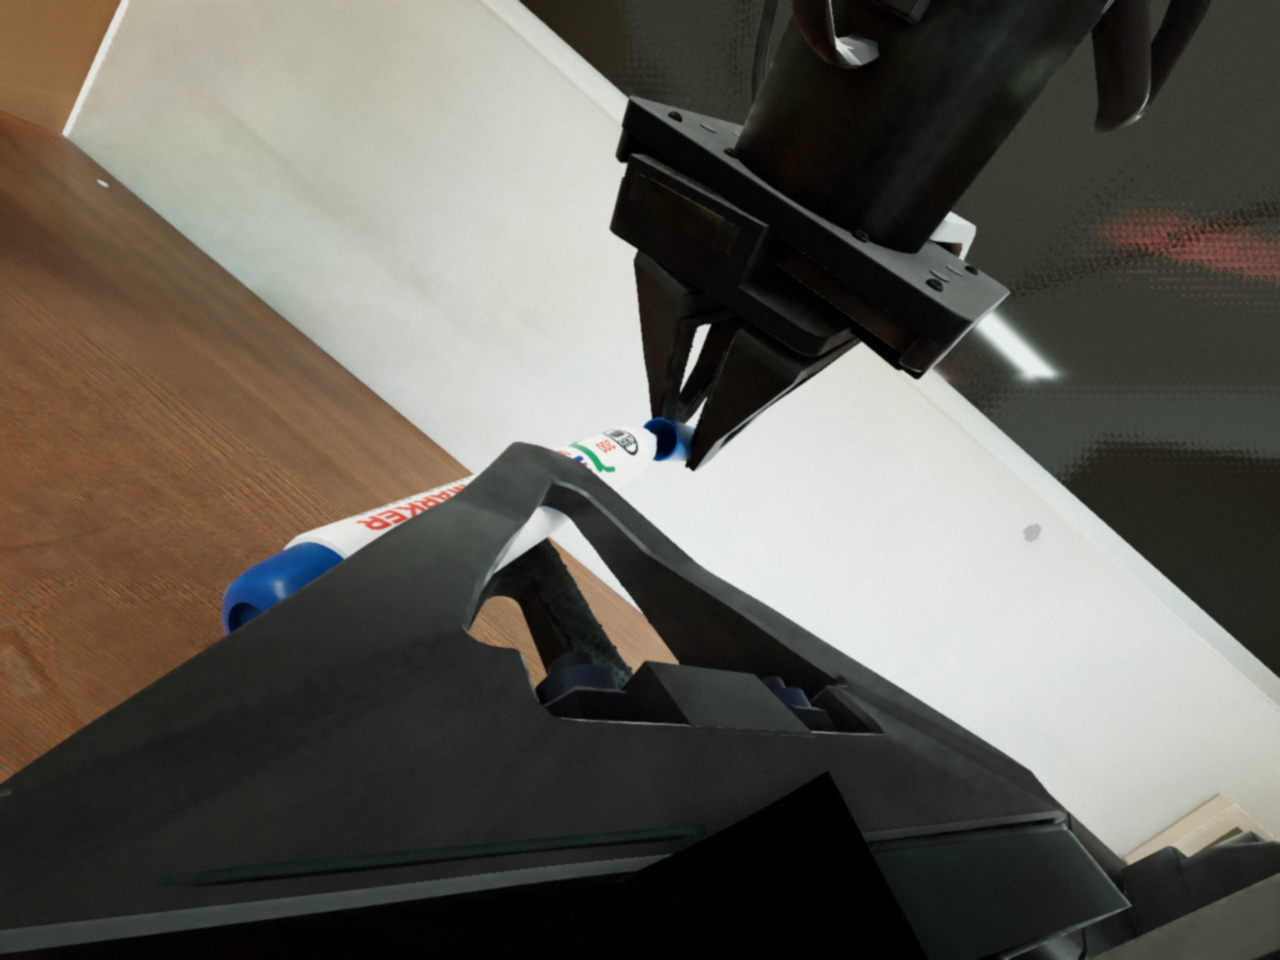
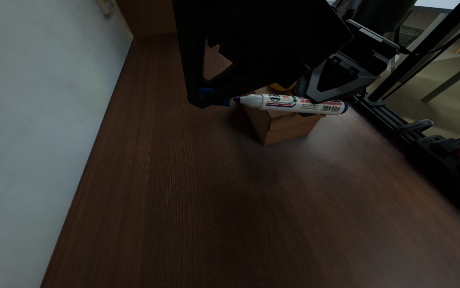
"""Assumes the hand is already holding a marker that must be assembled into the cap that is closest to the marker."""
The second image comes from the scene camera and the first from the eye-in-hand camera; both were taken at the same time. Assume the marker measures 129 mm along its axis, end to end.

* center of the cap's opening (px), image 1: (658, 439)
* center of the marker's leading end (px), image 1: (654, 437)
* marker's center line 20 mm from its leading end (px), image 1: (634, 447)
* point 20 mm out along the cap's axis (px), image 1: (636, 435)
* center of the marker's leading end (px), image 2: (233, 99)
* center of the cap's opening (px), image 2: (230, 98)
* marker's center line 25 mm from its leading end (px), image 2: (257, 101)
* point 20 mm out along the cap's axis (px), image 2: (250, 100)
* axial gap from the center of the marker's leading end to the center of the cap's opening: 2.9 mm
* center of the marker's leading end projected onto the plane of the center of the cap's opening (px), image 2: (230, 99)
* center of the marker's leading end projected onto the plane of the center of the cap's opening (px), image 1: (657, 438)

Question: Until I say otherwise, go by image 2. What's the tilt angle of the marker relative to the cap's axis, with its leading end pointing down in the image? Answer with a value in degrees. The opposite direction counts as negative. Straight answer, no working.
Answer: 1

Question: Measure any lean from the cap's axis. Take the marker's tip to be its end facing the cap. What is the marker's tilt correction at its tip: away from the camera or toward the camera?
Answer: The tip needs 13° away from the camera.

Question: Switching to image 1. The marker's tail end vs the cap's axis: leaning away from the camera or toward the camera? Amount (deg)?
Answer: 5° toward
